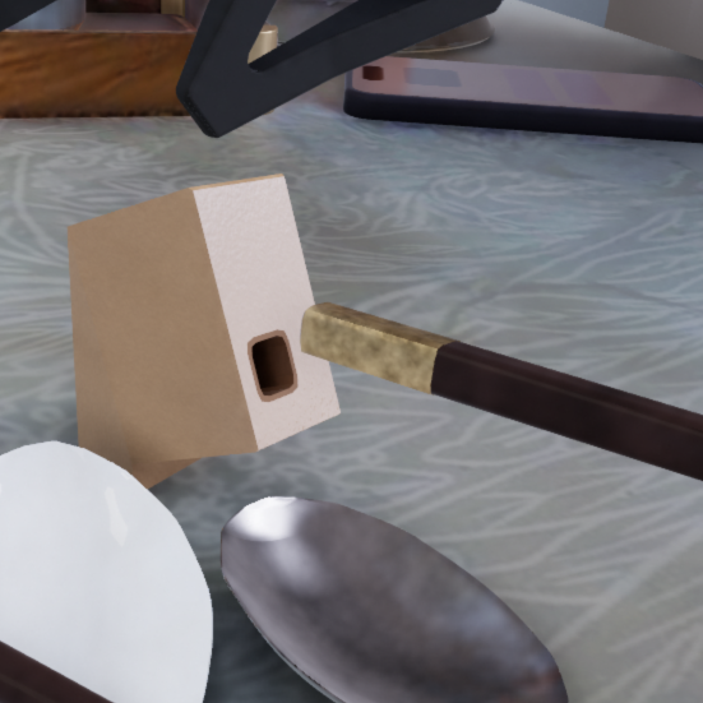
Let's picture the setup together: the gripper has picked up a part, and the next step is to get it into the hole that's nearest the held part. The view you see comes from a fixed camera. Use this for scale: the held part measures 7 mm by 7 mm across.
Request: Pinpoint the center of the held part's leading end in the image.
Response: (311, 325)

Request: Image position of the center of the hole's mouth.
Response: (273, 365)

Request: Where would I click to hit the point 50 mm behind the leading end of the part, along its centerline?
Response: (649, 431)

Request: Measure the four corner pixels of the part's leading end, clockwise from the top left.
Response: (299, 305), (328, 298), (322, 345), (293, 353)

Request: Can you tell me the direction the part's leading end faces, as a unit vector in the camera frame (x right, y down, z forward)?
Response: [-0.80, -0.30, 0.51]

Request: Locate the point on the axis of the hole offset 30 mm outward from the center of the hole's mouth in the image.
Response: (435, 339)

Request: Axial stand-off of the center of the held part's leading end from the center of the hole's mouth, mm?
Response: 14 mm

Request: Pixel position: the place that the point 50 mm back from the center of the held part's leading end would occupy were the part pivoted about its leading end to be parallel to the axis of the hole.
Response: (650, 261)

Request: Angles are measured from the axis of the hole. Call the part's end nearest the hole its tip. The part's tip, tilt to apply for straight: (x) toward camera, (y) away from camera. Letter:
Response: y

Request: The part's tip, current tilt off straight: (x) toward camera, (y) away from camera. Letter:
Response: x

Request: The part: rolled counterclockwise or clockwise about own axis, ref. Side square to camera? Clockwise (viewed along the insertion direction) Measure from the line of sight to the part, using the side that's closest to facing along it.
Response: Counterclockwise

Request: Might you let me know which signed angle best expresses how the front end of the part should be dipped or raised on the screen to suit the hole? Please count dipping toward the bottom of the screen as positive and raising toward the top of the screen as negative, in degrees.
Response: +23°

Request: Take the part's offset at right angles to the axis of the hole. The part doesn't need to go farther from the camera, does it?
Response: Yes, it does.
